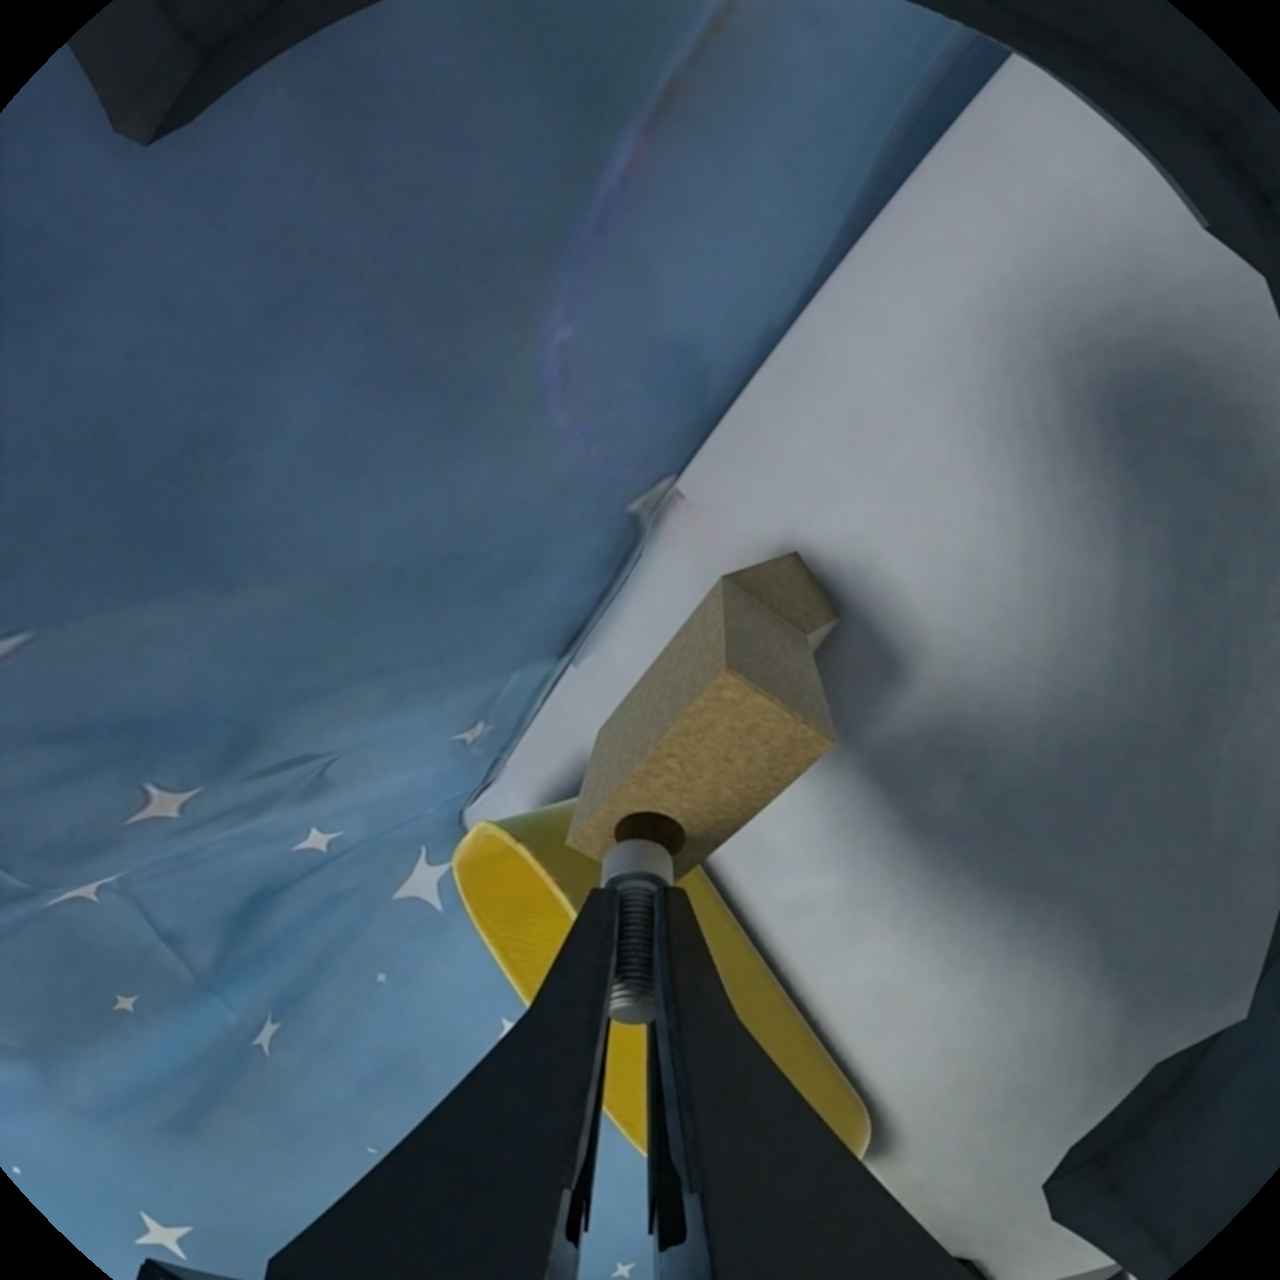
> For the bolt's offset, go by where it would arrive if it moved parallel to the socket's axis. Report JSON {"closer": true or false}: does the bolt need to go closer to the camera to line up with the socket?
{"closer": true}

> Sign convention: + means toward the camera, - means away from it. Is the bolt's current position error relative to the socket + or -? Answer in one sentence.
The error is -.

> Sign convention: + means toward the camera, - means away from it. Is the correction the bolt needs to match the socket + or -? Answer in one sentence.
The correction is +.

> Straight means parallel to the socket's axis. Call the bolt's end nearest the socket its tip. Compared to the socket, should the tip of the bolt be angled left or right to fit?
Right.

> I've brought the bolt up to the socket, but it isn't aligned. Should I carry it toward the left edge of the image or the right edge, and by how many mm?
The right edge, 1.6 mm
